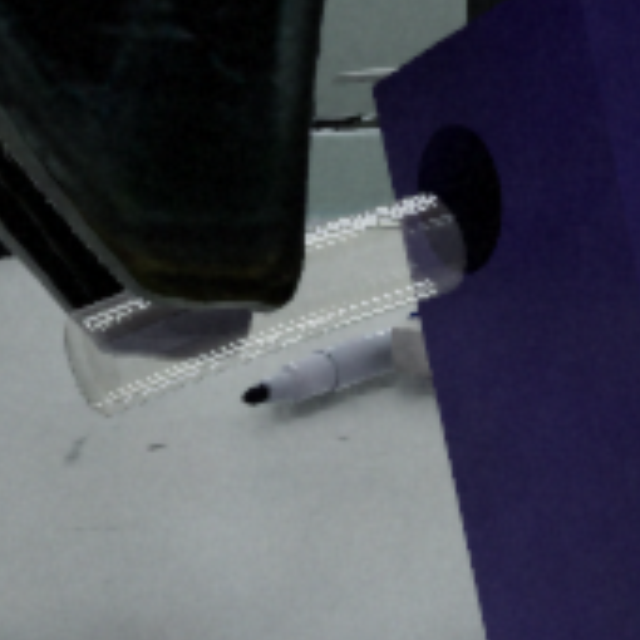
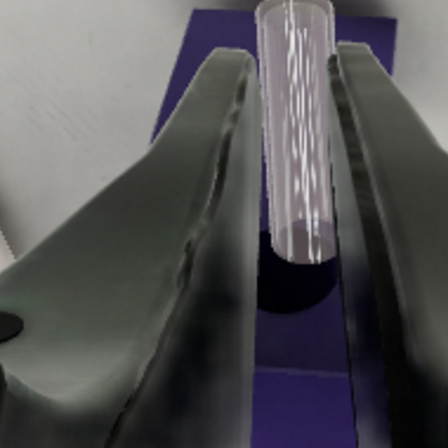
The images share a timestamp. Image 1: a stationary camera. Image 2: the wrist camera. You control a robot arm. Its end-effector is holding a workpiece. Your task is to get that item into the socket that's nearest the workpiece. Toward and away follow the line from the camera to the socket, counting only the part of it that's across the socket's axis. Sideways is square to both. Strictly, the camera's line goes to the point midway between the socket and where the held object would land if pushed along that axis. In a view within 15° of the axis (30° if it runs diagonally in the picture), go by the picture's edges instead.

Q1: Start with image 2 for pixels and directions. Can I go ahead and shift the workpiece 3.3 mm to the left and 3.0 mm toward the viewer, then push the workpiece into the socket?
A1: No. Swing the workpiece's tail end 8° toward the viewer, pivoting on its leading end. Then make that move, and slide it straight in.
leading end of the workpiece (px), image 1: (432, 243)
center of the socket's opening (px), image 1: (457, 199)
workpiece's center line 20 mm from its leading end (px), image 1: (244, 305)
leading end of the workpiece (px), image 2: (308, 239)
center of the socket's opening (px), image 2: (284, 268)
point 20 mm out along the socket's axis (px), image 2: (277, 156)
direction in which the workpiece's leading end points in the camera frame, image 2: [0.04, 0.90, 0.43]
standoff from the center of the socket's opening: 1.9 mm
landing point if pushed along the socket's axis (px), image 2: (309, 248)
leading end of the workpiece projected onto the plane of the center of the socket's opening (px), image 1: (449, 241)

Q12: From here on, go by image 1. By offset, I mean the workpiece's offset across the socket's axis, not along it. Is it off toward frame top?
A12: No

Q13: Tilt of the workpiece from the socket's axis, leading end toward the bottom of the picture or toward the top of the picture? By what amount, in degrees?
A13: 8° up
